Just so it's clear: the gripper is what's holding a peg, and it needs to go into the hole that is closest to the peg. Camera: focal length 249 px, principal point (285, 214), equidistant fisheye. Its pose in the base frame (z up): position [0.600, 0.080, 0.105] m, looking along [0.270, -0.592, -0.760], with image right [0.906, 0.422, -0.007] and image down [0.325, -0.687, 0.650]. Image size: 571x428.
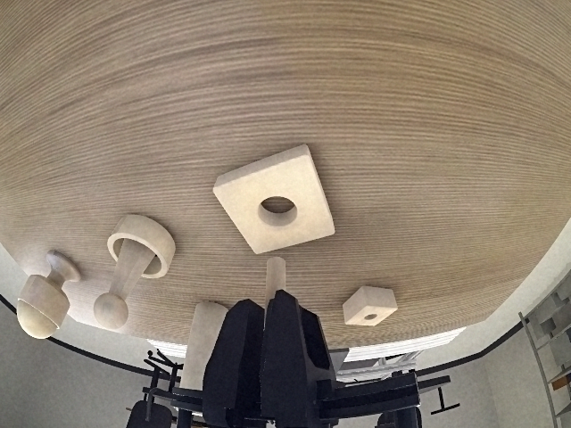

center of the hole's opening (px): (277, 213)
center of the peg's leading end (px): (276, 261)
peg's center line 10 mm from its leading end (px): (275, 278)
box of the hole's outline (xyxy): [257, 197, 297, 227]
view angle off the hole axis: 40°
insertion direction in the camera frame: [0.01, -0.65, 0.76]
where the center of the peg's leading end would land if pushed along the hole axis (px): (276, 248)
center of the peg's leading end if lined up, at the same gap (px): (276, 225)
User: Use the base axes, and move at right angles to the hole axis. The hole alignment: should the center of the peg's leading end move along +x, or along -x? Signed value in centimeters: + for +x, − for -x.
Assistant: -0.9
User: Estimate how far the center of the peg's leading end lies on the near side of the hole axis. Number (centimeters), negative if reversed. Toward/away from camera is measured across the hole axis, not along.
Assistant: -2.4
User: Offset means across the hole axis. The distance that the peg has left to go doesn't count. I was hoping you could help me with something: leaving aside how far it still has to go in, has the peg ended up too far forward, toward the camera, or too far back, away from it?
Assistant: back
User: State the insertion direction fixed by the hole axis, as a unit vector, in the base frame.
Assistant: [0.00, 0.00, -1.00]
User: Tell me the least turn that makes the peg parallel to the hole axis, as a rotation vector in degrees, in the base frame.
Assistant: [-3, -2, 0]
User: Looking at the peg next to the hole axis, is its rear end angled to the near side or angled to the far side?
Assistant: far side
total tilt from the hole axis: 4°
